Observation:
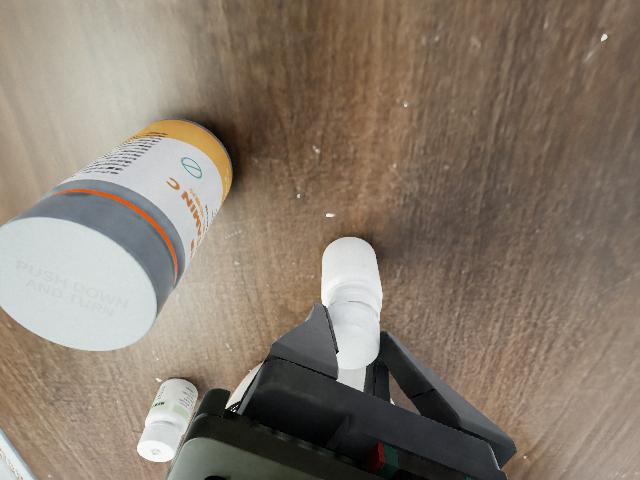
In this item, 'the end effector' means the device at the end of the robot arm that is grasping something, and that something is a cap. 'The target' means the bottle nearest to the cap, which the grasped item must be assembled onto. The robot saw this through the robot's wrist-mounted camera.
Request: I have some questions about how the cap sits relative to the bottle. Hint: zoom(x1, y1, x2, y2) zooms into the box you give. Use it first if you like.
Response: zoom(270, 260, 400, 390)
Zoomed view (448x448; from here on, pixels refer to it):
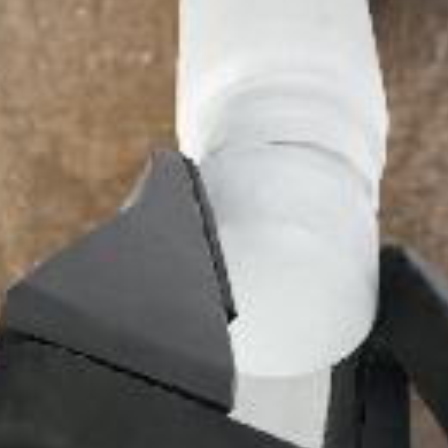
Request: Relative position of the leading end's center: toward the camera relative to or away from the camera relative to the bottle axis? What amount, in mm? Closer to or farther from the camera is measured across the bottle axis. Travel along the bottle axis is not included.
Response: Toward, 0.5 mm
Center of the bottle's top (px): (288, 207)
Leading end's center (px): (271, 223)
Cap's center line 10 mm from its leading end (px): (267, 276)
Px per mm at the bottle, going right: 7.0
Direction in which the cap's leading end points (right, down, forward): [0.12, -0.52, 0.85]
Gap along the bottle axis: 3.6 mm
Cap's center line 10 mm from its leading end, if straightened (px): (274, 276)
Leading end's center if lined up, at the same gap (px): (289, 225)
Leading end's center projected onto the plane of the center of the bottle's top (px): (270, 206)
